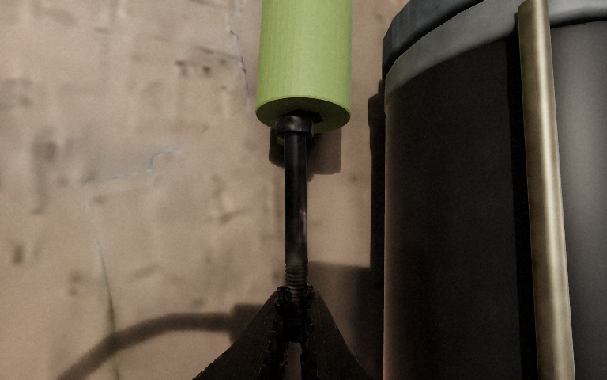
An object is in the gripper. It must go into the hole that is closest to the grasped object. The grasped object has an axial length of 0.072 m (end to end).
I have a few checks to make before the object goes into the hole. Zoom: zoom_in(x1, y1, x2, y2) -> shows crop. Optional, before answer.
zoom_in(210, 90, 390, 270)
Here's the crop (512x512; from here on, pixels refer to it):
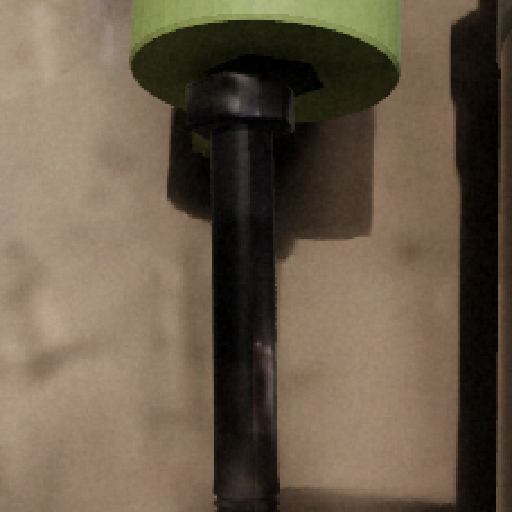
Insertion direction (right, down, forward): [0.04, -0.99, 0.15]

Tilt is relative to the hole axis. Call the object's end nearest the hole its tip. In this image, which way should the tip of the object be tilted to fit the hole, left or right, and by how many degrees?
Right, 3 degrees

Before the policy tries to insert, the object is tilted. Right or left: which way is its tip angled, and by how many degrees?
Left, 3 degrees
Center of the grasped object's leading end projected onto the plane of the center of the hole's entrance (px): (241,78)
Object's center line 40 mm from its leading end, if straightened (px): (225,427)
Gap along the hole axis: 1.0 mm
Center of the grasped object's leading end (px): (240,85)

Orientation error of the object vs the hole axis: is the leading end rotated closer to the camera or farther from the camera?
Closer

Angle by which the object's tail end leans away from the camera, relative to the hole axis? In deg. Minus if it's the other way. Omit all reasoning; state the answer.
5

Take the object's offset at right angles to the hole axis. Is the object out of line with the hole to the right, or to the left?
left

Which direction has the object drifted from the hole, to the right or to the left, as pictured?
It has drifted to the left.
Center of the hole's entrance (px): (264,79)
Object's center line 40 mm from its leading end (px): (245,425)
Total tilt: 6°
